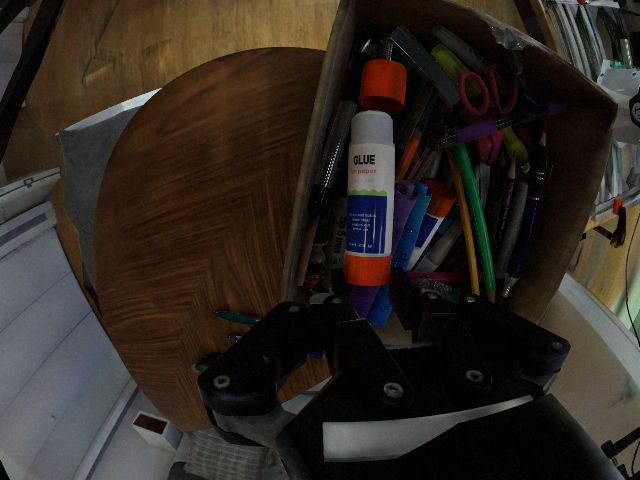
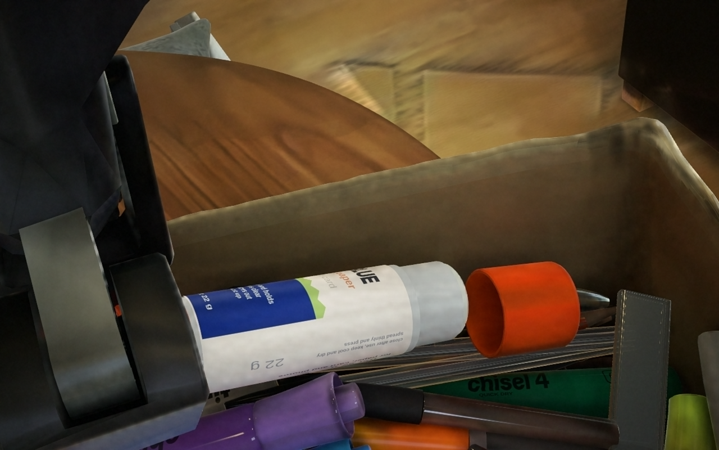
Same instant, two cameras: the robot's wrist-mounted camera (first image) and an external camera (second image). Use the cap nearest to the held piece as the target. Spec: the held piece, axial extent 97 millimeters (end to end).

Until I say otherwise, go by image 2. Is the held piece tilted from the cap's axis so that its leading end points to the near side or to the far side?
far side
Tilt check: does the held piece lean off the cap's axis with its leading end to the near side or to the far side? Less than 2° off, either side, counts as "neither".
far side
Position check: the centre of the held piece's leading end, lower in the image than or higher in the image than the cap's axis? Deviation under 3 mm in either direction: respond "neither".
higher
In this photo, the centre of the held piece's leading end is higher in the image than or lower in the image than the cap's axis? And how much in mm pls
higher, 5.5 mm
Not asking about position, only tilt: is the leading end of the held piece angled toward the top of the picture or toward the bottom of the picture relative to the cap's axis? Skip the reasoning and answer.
up
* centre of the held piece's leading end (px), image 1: (372, 116)
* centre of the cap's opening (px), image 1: (381, 104)
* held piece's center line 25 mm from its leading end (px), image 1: (372, 156)
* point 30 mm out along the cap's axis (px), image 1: (376, 151)
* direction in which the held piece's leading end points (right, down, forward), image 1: [0.02, -1.00, -0.08]
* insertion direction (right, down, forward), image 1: [0.12, -0.98, -0.13]
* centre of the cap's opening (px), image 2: (483, 313)
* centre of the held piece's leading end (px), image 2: (450, 299)
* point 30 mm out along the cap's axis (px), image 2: (390, 324)
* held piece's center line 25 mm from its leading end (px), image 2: (376, 311)
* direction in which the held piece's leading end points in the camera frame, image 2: [0.90, -0.10, 0.43]
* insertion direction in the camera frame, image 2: [0.94, -0.07, 0.33]
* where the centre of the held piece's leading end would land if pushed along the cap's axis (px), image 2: (478, 295)
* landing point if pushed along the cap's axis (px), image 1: (373, 101)
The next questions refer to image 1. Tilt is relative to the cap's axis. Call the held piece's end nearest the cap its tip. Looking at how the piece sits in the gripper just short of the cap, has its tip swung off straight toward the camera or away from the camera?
Its tip has swung 2° away from the camera.
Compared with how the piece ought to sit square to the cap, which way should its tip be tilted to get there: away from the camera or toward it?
Toward it
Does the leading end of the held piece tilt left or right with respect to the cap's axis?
left
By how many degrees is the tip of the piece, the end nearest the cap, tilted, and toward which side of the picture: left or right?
6° to the left
